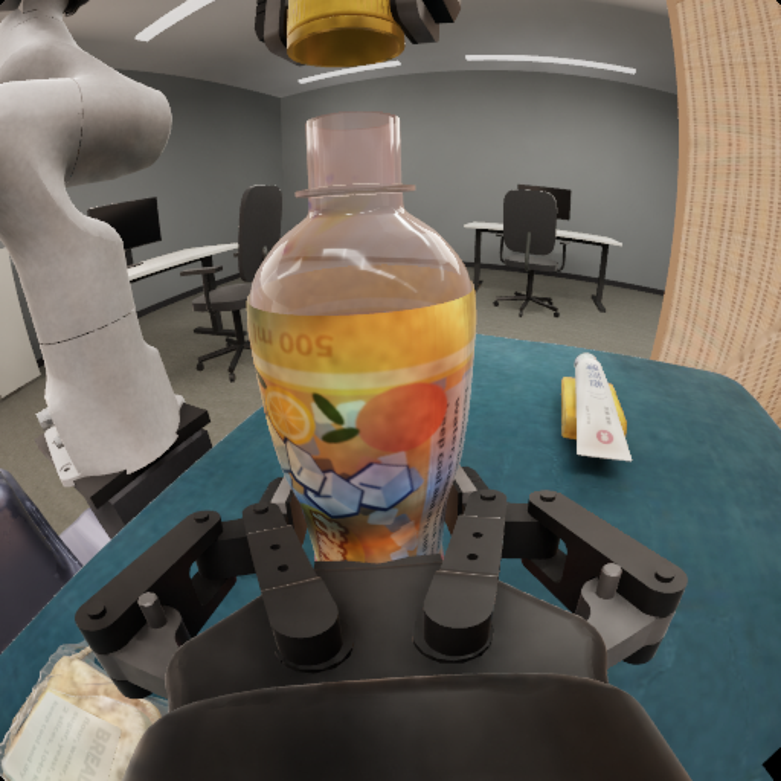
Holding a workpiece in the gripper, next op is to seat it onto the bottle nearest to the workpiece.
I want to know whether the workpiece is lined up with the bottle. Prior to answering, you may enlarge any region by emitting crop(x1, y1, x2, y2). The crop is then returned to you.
crop(210, 0, 440, 230)
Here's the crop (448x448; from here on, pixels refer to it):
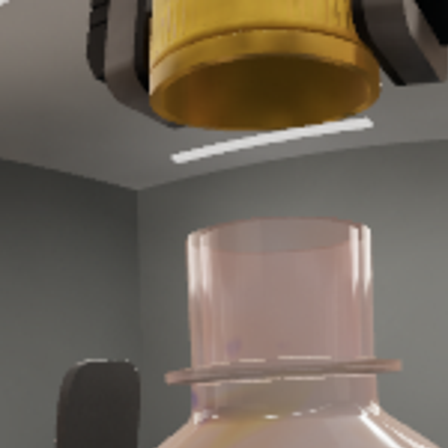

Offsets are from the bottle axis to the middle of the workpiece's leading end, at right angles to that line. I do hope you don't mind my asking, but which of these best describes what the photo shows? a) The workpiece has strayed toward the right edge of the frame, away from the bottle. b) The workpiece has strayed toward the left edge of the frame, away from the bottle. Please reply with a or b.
b

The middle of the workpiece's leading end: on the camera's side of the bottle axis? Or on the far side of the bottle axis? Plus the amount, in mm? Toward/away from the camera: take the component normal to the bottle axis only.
camera's side, 4.1 mm

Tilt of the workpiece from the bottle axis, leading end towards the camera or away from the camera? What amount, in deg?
0 deg
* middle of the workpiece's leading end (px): (265, 96)
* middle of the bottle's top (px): (278, 235)
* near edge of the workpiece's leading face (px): (264, 52)
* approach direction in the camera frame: [0.02, 0.88, 0.48]
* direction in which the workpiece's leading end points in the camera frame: [0.03, 0.87, 0.48]

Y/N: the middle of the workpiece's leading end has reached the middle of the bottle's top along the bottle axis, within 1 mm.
no
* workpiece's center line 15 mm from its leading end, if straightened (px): (264, 11)
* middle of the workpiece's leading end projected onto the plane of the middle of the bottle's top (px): (267, 230)
